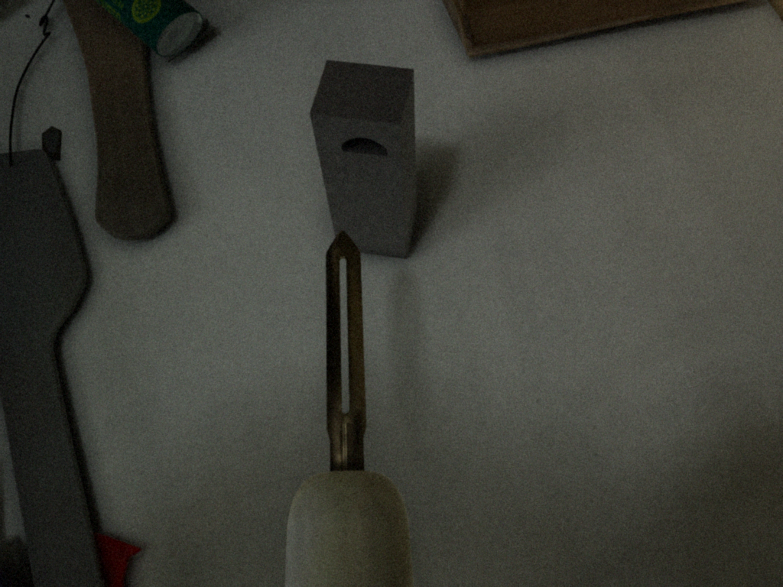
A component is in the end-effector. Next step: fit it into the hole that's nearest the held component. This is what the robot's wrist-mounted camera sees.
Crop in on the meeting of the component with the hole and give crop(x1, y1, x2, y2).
crop(180, 70, 450, 340)
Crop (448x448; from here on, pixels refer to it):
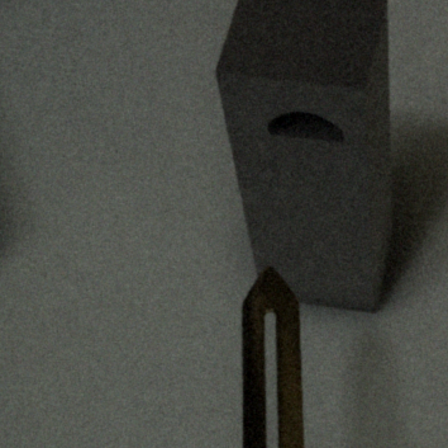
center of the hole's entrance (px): (304, 125)
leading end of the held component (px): (269, 266)
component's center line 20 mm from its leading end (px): (270, 369)
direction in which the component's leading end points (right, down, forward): [-0.05, -0.89, 0.46]
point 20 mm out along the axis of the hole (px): (281, 213)
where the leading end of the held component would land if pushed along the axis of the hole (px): (305, 126)
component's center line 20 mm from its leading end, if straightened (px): (242, 367)
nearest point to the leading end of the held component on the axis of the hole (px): (268, 265)
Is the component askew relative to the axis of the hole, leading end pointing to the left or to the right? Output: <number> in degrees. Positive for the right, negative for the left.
-13
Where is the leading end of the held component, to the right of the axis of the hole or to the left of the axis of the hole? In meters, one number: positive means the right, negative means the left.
0.000
